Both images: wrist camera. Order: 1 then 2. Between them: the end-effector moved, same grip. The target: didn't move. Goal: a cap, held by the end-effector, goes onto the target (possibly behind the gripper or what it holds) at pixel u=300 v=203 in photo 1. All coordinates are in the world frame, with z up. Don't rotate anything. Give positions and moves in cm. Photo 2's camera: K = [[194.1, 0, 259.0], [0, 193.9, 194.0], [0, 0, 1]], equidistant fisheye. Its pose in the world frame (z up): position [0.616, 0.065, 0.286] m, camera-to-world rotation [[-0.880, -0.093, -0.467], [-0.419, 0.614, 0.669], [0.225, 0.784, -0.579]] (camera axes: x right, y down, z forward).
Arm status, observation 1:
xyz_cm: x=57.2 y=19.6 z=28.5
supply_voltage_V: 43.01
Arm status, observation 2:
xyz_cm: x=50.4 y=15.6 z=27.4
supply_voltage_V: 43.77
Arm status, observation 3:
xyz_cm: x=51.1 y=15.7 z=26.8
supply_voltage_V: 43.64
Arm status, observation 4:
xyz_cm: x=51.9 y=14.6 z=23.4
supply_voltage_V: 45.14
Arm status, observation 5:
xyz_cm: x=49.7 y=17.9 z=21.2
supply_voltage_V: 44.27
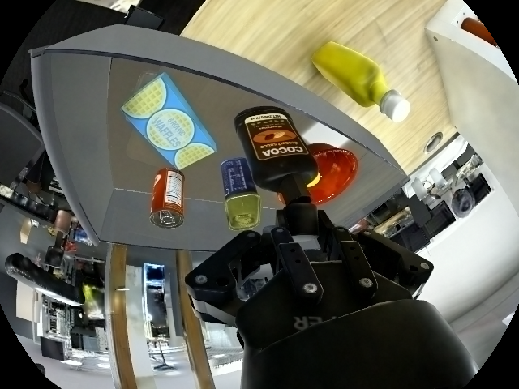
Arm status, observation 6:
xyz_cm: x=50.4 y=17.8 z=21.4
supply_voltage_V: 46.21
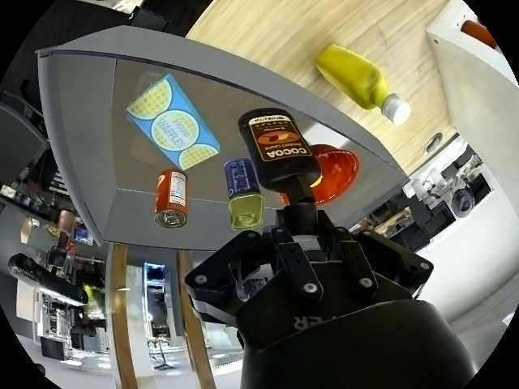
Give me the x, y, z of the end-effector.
x=50.4 y=17.8 z=21.4
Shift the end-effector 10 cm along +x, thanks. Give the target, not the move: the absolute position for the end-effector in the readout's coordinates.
x=60.4 y=17.8 z=21.4
